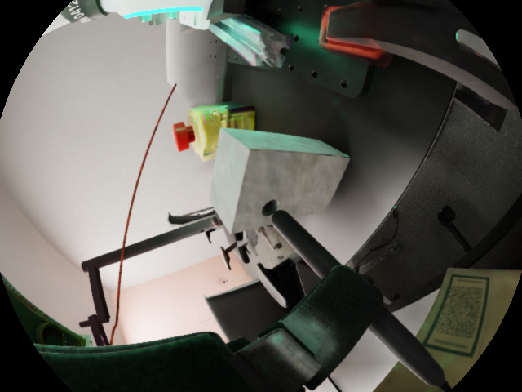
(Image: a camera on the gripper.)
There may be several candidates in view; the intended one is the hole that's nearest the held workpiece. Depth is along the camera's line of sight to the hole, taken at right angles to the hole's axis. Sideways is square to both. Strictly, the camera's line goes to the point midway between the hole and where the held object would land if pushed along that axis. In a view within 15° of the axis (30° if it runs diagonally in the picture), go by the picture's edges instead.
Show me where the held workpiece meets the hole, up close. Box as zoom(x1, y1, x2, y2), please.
zoom(200, 160, 310, 270)
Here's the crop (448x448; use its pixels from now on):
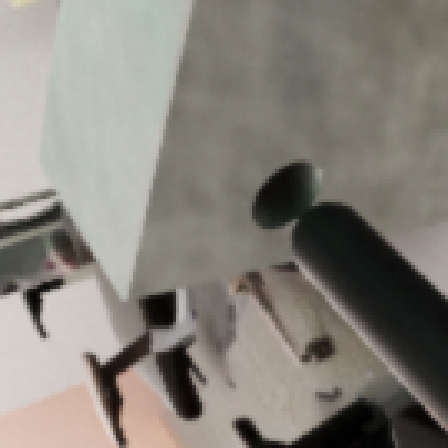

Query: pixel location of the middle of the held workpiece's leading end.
(315, 226)

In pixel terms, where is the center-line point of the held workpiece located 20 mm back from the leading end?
(423, 338)

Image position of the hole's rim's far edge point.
(304, 213)

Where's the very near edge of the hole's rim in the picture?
(269, 176)

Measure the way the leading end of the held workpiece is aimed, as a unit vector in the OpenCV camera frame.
[-0.50, -0.50, 0.71]

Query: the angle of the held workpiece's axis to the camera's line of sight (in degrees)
53°

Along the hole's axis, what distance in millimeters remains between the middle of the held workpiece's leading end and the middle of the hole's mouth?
9 mm

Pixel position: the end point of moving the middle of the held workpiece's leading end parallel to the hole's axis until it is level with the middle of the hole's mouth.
(271, 180)

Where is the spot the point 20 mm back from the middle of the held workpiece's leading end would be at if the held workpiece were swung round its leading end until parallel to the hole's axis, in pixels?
(426, 343)

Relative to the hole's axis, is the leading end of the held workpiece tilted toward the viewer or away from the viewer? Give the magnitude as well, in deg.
Away, 4°

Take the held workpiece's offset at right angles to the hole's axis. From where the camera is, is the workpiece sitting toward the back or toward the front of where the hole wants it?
front

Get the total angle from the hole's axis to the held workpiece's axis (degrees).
4°
